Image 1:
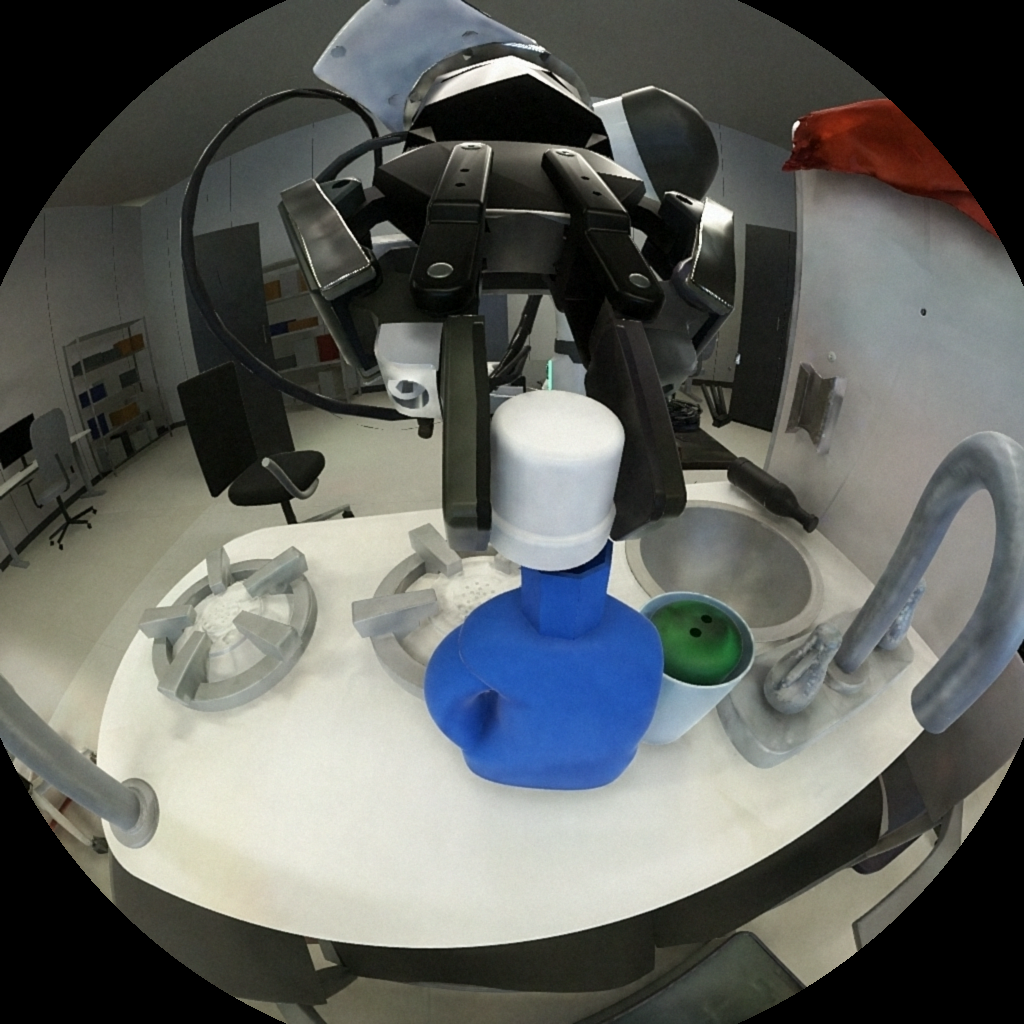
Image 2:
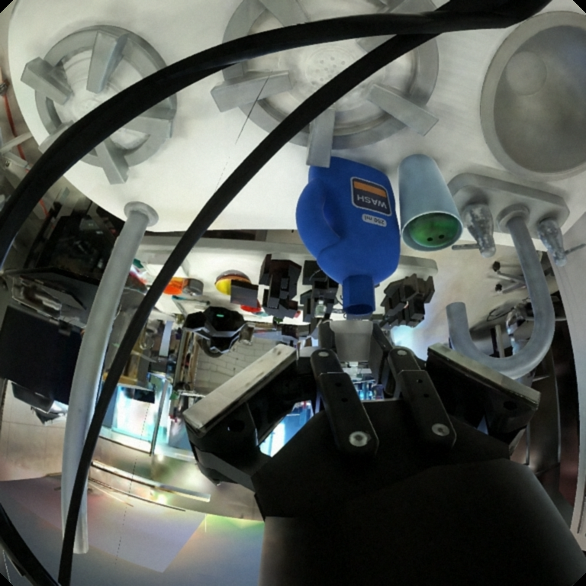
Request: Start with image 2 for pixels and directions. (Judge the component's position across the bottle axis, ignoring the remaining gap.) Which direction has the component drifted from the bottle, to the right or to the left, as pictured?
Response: It has drifted to the left.
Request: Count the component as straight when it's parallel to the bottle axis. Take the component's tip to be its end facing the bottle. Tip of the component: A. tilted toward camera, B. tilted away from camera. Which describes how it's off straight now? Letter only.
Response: A
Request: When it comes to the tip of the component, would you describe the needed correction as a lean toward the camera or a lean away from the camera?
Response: Away
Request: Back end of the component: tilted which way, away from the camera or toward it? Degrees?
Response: Away from the camera, 13.6°
